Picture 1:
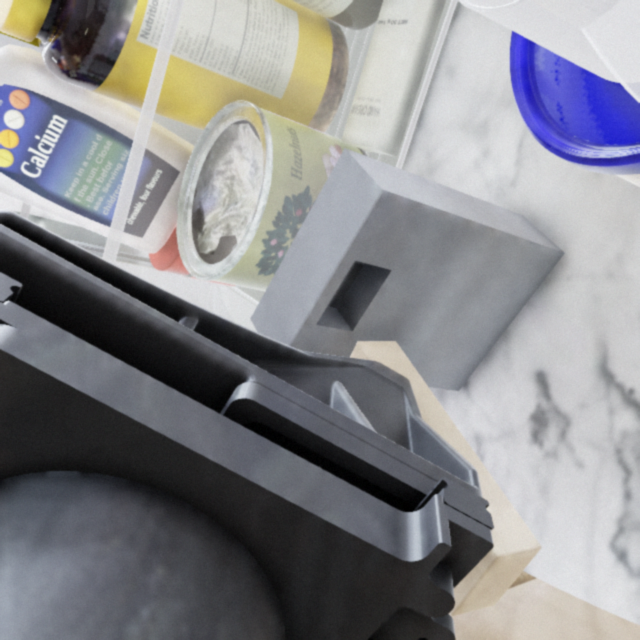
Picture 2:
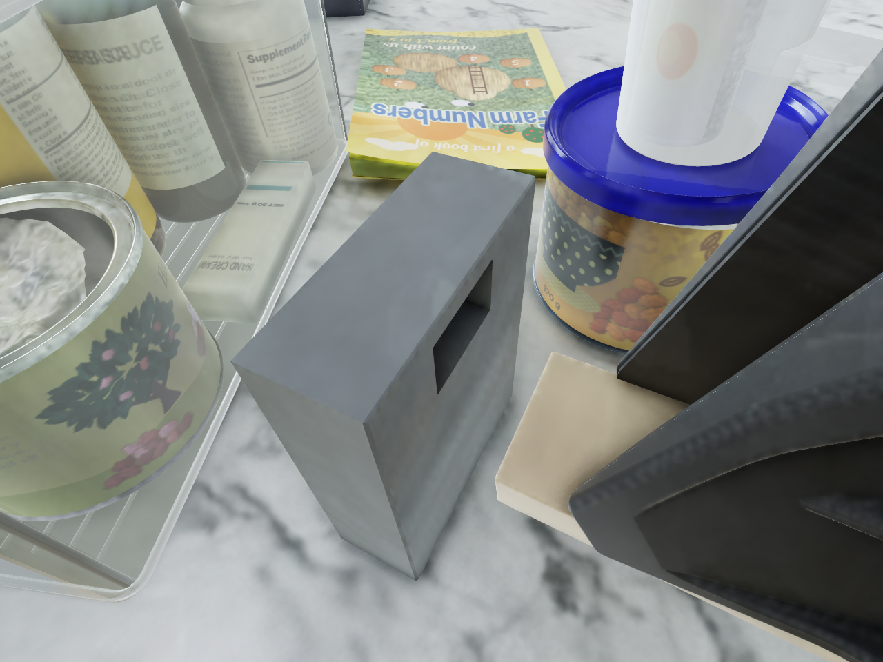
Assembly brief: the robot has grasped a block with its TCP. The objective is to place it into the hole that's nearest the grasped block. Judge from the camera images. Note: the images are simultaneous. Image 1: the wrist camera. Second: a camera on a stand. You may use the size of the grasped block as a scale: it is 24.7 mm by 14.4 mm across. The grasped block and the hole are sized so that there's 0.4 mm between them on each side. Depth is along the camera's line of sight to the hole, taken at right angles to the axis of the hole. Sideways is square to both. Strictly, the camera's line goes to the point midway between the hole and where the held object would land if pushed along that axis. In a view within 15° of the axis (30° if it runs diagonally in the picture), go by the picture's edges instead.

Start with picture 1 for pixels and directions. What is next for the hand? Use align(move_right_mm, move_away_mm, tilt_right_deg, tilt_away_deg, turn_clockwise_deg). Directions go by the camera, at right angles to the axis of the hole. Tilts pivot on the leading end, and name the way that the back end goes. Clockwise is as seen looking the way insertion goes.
align(10.6, -10.1, 0, 0, 10)
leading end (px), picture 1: (362, 370)
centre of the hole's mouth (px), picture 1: (353, 297)
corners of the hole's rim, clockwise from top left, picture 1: (355, 260), (391, 270), (352, 331), (315, 324)
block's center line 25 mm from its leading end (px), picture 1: (399, 429)
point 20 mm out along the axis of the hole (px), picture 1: (381, 337)
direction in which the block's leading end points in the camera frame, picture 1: [-0.39, -0.63, 0.68]
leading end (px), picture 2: (524, 426)
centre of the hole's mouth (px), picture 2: (465, 326)
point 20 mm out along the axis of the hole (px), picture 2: (561, 361)
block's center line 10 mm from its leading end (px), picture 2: (579, 449)
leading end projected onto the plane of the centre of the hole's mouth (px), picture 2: (431, 387)
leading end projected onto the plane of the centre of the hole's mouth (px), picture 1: (338, 333)

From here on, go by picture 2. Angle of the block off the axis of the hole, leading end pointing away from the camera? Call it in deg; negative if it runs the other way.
0.1
